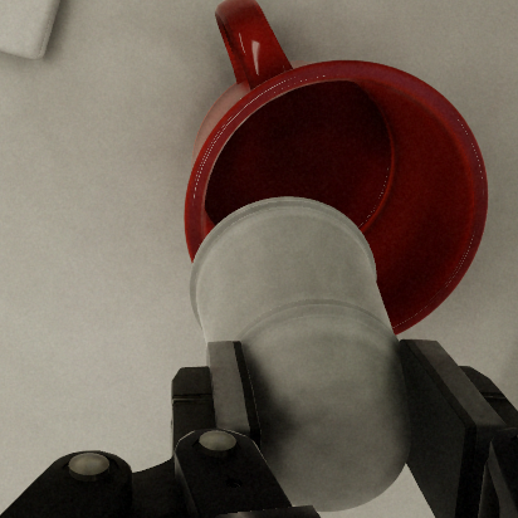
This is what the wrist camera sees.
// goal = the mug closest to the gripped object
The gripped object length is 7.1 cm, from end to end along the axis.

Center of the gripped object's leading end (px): (281,283)
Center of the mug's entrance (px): (337,216)
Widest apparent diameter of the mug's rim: 279 px
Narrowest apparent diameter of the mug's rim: 256 px
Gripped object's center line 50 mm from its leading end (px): (317,392)
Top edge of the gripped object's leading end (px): (288,195)
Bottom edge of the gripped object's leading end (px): (275,362)
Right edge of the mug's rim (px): (474,216)
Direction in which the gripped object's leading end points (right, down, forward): [0.01, -0.42, 0.91]
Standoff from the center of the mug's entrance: 51 mm
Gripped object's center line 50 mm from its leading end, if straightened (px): (319,367)
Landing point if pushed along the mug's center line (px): (257,228)
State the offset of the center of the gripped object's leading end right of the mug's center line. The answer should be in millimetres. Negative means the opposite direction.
-24
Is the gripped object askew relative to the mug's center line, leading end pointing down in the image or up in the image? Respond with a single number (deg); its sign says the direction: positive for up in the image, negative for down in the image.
6.2
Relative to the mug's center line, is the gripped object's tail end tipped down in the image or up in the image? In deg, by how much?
Down, 6.2°
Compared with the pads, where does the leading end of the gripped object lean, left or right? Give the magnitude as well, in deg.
Right, 0.1°
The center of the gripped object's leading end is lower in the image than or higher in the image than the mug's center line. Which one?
Lower
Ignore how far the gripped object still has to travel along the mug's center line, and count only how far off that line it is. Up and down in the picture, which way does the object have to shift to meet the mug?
Up
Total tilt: 6.2°
